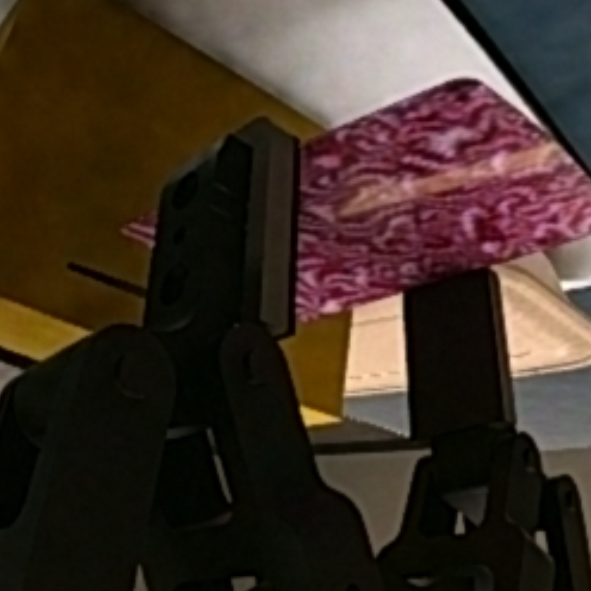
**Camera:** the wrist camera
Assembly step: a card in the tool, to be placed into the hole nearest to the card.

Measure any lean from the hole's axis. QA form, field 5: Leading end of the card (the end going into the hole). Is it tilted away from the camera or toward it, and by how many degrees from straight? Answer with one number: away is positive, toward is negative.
-5°
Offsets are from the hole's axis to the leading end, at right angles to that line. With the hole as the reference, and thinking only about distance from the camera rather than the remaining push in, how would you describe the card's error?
Closer to the camera than the target
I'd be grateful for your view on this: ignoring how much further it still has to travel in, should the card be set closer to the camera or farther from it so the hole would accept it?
farther
